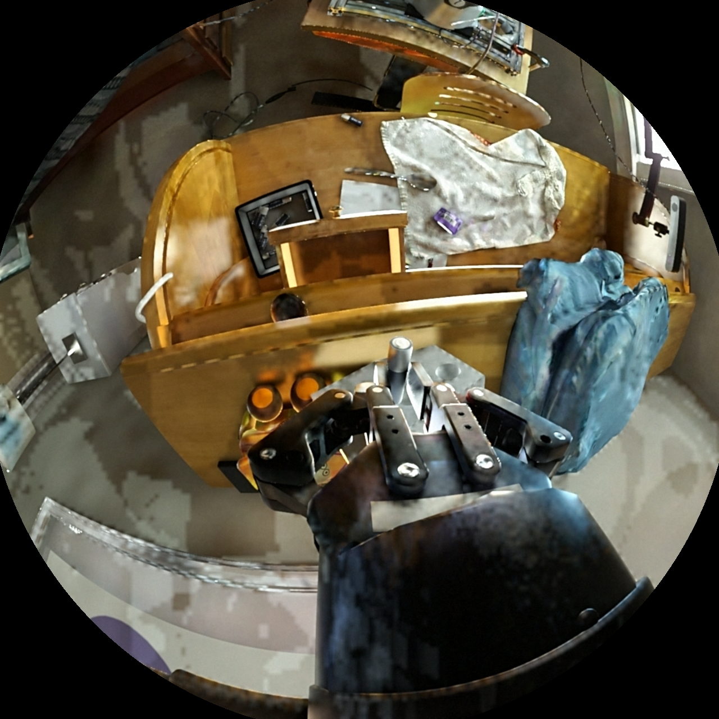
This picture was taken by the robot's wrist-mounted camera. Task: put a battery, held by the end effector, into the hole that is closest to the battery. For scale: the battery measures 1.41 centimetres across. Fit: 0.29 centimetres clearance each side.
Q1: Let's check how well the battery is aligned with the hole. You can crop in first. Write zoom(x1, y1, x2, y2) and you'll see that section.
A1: zoom(340, 330, 440, 430)
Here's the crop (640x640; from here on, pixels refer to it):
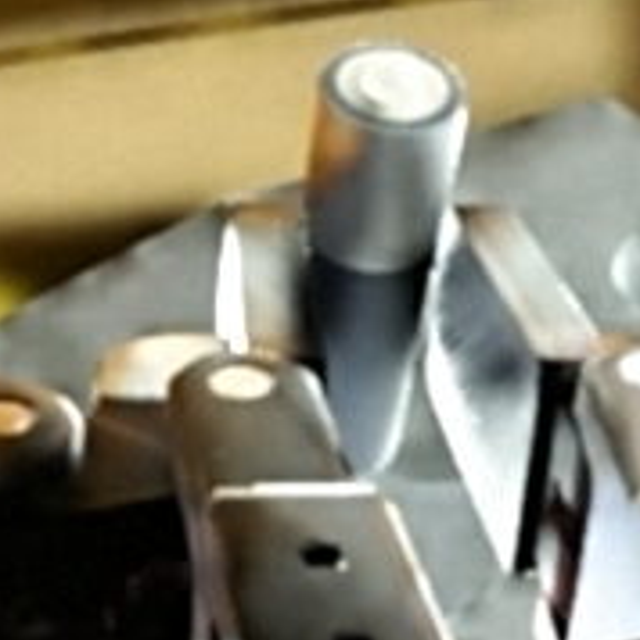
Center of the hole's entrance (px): (441, 420)
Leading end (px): (334, 434)
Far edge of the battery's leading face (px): (327, 388)
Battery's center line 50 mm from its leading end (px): (392, 80)
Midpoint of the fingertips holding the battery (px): (356, 294)
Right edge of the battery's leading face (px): (395, 432)
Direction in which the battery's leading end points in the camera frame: [-0.02, 0.76, 0.65]
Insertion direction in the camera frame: [0.25, 0.79, 0.56]
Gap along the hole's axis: 4.3 mm
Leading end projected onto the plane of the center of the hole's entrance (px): (340, 460)
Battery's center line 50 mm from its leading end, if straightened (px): (241, 63)
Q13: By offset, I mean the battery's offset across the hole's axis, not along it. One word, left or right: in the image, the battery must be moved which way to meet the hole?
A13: right
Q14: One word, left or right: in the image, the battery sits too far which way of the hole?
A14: left
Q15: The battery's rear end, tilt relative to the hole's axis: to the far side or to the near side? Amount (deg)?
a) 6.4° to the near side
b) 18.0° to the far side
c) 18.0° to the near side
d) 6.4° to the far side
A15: a
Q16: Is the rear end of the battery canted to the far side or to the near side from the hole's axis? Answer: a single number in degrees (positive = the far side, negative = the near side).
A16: -6.4
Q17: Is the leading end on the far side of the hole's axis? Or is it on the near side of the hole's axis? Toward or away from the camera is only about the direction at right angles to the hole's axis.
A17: Near side
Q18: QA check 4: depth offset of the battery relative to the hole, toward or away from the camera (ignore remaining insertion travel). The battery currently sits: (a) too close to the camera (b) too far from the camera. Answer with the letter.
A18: a
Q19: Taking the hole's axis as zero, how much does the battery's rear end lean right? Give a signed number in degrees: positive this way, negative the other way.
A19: 15.5
